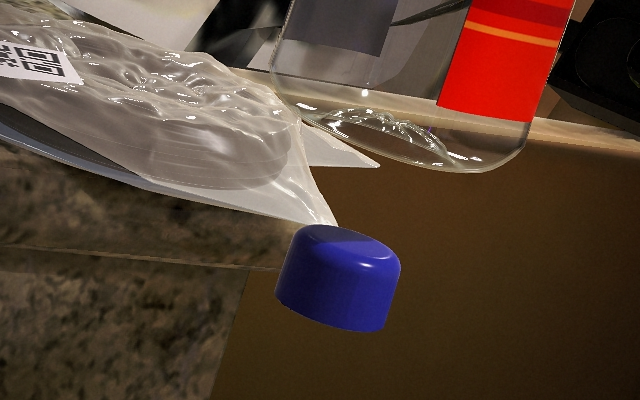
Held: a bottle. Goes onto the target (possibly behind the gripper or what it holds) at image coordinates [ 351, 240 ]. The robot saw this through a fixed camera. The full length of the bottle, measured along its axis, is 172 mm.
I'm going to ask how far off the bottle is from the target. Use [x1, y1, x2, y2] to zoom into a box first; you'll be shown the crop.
[240, 0, 600, 360]
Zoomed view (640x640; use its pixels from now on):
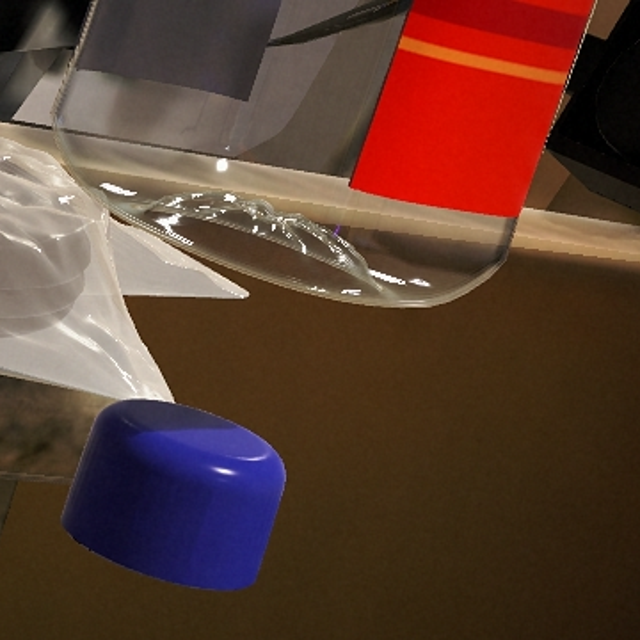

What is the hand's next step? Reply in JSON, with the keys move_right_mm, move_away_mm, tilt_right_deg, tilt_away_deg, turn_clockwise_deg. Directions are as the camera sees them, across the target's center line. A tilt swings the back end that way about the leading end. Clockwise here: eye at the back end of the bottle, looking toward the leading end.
{"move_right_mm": -0.4, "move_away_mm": -0.7, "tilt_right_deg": -1, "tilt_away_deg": -5, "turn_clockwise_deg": 0}
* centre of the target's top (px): [197, 428]
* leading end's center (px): [256, 255]
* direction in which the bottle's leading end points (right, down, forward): [-0.32, 0.93, 0.17]
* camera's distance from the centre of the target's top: 64.0 cm
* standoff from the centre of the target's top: 28 mm
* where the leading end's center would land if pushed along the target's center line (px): [200, 427]
